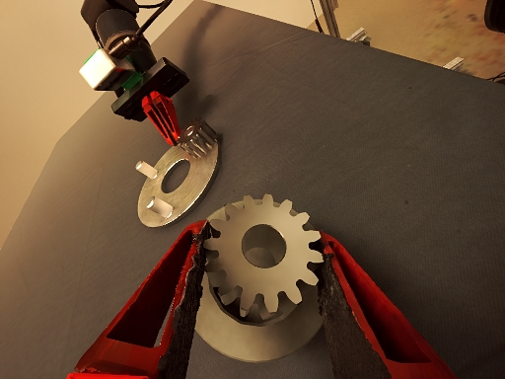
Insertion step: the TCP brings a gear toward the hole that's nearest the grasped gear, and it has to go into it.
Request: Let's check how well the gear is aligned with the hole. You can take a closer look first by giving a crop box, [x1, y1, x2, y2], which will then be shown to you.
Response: [170, 150, 370, 350]
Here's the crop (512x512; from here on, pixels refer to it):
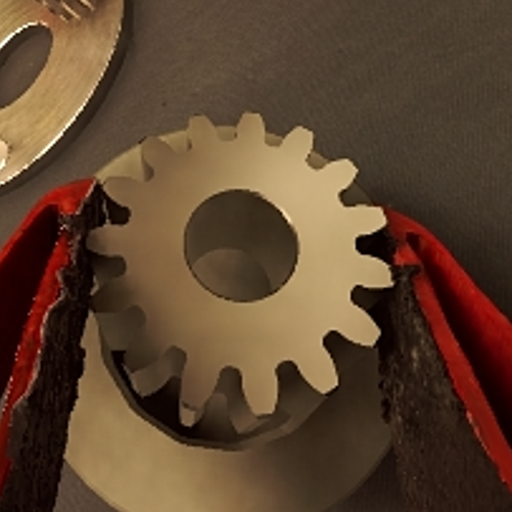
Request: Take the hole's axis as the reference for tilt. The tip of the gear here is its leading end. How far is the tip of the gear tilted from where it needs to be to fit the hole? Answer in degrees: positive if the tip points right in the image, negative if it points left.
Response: -1.7°
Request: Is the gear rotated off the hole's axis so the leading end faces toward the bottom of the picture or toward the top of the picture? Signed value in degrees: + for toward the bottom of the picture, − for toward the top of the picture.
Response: 7.1
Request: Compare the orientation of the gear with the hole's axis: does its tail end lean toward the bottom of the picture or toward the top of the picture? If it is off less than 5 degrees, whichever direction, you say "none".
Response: up
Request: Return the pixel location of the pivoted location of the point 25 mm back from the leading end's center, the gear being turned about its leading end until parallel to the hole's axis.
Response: (236, 266)
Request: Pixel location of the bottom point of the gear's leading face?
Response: (230, 434)
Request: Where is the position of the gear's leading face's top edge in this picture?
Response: (225, 178)
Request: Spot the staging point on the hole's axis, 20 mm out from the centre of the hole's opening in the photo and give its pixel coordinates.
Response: (229, 289)
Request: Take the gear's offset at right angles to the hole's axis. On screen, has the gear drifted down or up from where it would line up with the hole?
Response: Up
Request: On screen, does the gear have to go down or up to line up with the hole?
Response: Down
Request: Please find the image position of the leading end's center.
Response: (227, 292)
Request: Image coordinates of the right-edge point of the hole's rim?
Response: (351, 305)
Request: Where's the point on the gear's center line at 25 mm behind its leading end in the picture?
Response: (241, 243)
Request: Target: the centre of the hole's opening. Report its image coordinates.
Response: (224, 304)
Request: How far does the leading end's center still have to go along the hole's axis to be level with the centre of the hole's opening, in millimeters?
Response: Unclear from nearly end-on: probably 3 to 16 mm. A look from the side would settle it.
